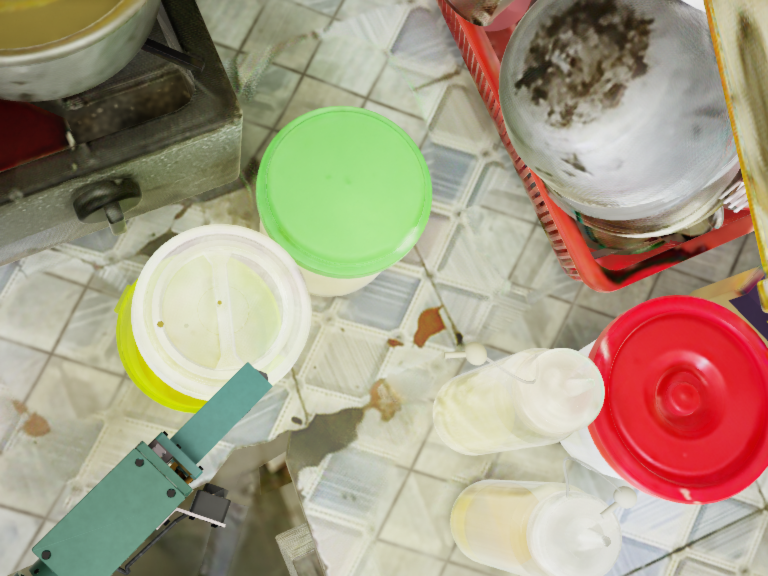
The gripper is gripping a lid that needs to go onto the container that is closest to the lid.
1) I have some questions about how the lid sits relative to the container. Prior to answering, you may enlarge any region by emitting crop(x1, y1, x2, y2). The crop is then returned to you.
crop(40, 190, 360, 510)
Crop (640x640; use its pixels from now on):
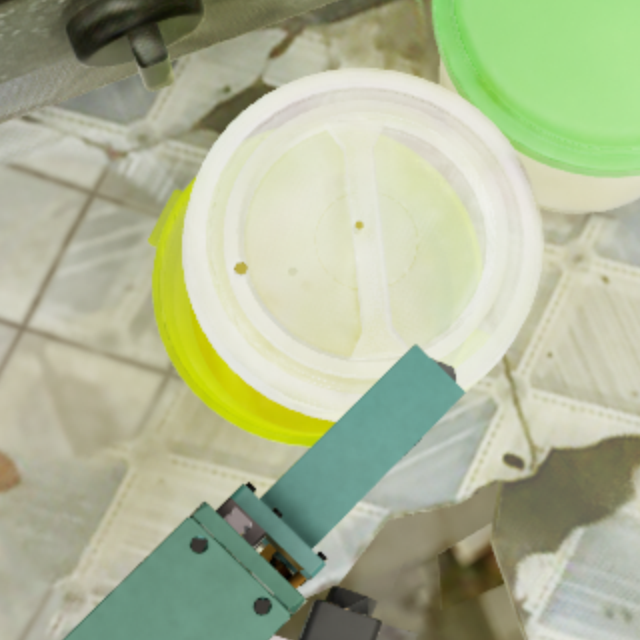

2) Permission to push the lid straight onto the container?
No. Tilt the lid's top 5° left and 4° toward the bottom of the picture, pivoting on its leading end. Move the lid 16.0 mm left and 8.5 mm toward the bottom of the picture. Then slide it straight on.

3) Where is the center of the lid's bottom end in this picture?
(363, 248)

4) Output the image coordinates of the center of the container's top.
(320, 280)

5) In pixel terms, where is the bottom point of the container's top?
(314, 444)

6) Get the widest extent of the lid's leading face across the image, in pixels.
356

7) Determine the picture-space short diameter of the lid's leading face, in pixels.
341

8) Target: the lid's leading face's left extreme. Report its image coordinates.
(182, 240)

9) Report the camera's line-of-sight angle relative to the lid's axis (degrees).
13

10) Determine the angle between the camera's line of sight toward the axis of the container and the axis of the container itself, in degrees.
8

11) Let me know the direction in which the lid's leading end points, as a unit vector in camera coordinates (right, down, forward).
[-0.24, 0.24, 0.94]

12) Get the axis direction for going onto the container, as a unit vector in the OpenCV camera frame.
[-0.16, 0.18, 0.97]

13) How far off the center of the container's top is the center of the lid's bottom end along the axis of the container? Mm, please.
Hard to tell from nearly end-on: probably 0 to 54 mm. A look from the side would settle it.

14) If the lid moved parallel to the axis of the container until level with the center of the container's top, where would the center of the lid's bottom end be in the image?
(364, 259)
